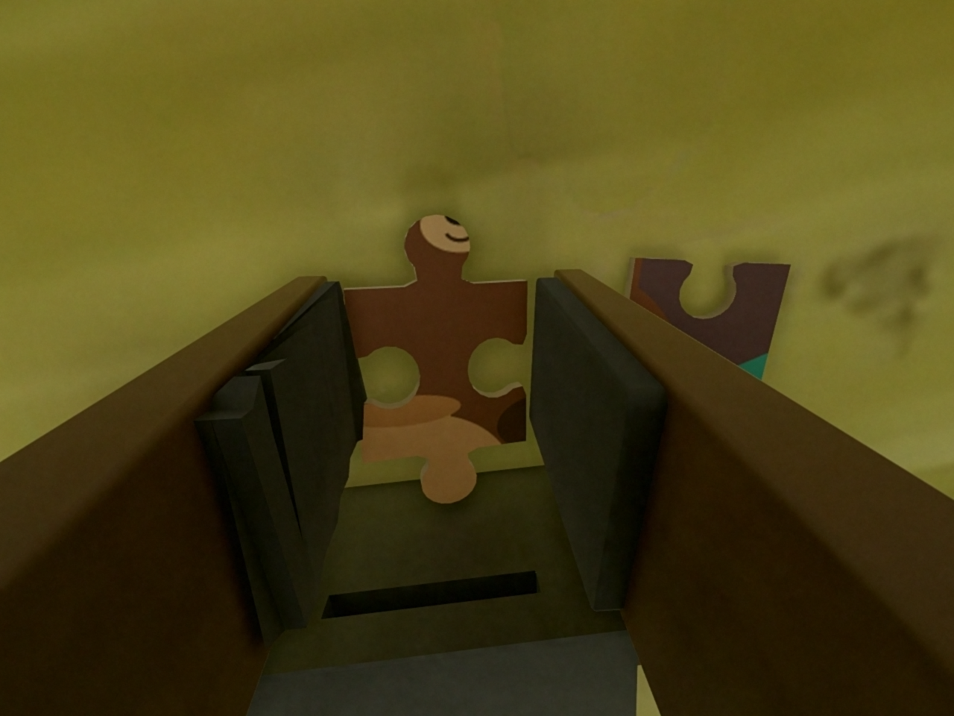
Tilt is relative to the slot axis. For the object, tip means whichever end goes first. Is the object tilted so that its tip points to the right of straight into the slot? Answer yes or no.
no
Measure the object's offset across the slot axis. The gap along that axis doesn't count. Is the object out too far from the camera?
Yes
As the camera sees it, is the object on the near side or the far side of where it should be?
the far side
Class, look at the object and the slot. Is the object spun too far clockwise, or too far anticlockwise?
anticlockwise
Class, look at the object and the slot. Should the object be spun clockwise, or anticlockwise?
clockwise
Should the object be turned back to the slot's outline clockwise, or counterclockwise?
clockwise
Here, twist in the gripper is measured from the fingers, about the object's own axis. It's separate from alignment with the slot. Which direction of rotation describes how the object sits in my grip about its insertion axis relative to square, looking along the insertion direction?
Counterclockwise
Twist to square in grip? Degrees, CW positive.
+10°
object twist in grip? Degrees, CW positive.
-10°
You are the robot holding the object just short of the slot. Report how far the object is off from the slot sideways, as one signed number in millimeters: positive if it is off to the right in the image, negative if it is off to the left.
+4.9 mm
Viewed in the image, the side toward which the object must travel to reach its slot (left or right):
Left
